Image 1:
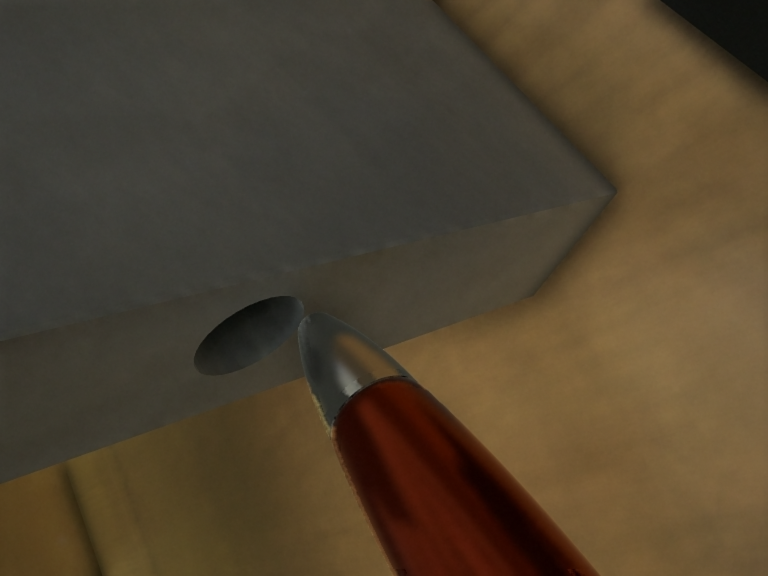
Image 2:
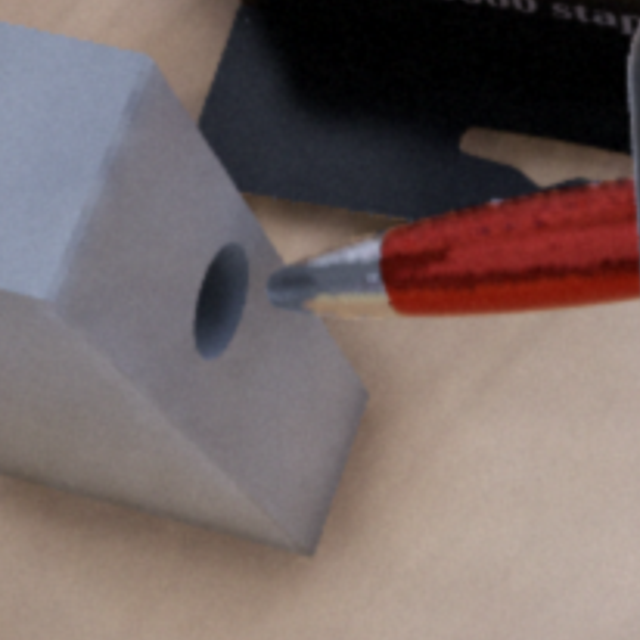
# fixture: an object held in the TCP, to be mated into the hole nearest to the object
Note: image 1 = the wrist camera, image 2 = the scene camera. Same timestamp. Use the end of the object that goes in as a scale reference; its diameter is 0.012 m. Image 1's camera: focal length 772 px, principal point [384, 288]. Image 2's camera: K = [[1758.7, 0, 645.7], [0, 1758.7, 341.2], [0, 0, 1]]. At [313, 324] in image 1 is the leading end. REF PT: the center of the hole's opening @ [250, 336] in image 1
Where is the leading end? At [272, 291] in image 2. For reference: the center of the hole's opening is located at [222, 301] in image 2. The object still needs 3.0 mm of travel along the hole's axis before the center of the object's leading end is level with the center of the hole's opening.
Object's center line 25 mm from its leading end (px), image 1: [434, 495]
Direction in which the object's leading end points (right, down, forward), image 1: [-0.47, -0.54, 0.70]
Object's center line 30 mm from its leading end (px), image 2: [528, 253]
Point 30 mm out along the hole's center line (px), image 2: [486, 366]
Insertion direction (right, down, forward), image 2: [-0.96, -0.23, 0.15]
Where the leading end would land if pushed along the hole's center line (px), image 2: [246, 284]
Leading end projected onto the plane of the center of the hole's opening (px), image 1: [298, 303]

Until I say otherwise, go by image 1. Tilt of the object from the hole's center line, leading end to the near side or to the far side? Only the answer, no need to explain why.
Far side

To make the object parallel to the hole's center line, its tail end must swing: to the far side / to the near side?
Far side

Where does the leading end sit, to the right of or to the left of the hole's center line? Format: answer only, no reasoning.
Right

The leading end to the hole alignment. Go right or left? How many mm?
Left, 6.2 mm

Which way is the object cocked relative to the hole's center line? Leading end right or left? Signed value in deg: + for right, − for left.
0
